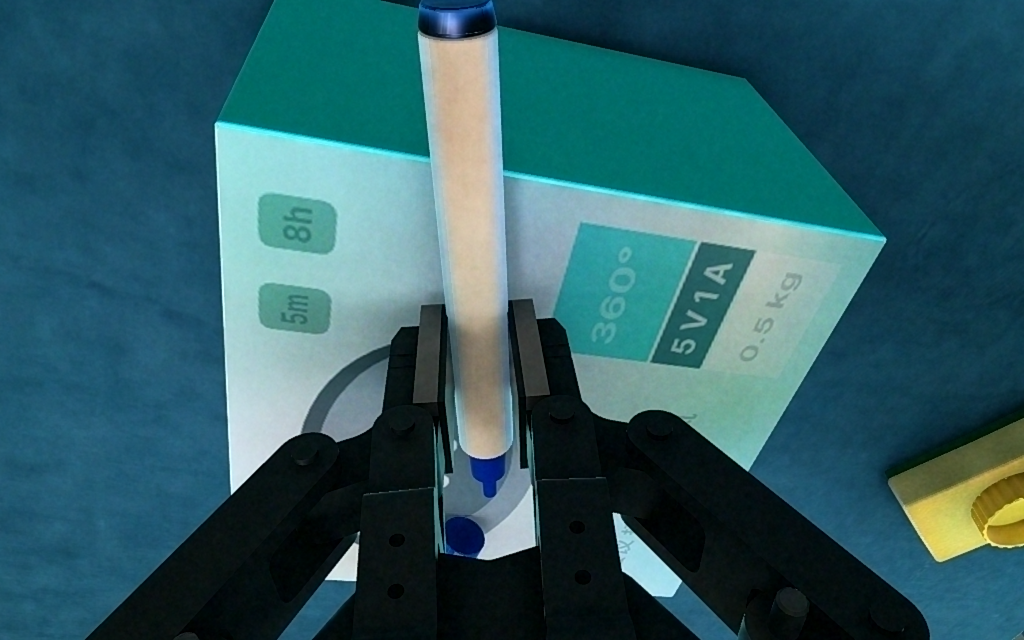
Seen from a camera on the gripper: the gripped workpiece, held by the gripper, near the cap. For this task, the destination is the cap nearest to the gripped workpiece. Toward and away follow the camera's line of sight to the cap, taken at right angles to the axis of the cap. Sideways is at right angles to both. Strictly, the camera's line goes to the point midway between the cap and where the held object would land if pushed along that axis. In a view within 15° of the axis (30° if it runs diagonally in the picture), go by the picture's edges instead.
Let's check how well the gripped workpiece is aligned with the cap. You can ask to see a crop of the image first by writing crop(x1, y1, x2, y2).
crop(400, 390, 610, 600)
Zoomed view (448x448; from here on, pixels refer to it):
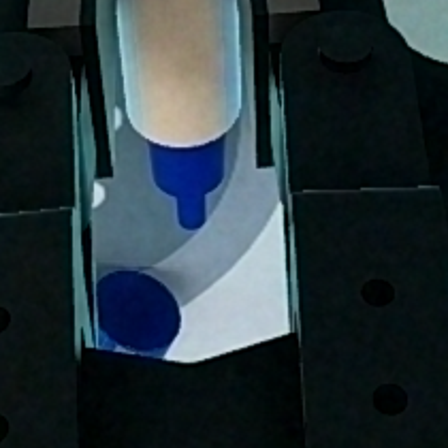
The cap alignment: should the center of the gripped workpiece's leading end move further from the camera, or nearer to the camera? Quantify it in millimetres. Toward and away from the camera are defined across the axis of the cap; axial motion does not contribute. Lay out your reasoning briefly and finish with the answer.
Leading end at [192, 218], cap at [136, 310]
Gap along the axis ≈ 24.3 mm
Pushed straight in, it lands at [136, 321]
Its miss has a component of 10.1 px nearer to the camera
Scale that way ≈ 5.46 px/mm
Offset = 10.1 / 5.46 = 1.8 mm
Answer: Further, 1.8 mm
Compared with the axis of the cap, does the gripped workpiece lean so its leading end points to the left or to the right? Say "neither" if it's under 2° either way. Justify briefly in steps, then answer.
Leading end at [192, 218]
30 mm back along its center line: [181, 62]
If it were straight, that would be at [270, 70]
The difference has a component of 83.0 px to the left
At about 7.93 px/mm, that's 83.0 / 7.93 = 10.5 mm
Its back end leans asin(10.5 / 30) = 20° that way, so its leading end points to the right
Answer: Right
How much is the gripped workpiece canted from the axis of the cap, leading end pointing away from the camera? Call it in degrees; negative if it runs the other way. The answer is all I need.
9
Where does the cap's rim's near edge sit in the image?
[118, 342]
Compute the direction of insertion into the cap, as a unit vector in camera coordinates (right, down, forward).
[-0.35, 0.75, 0.55]
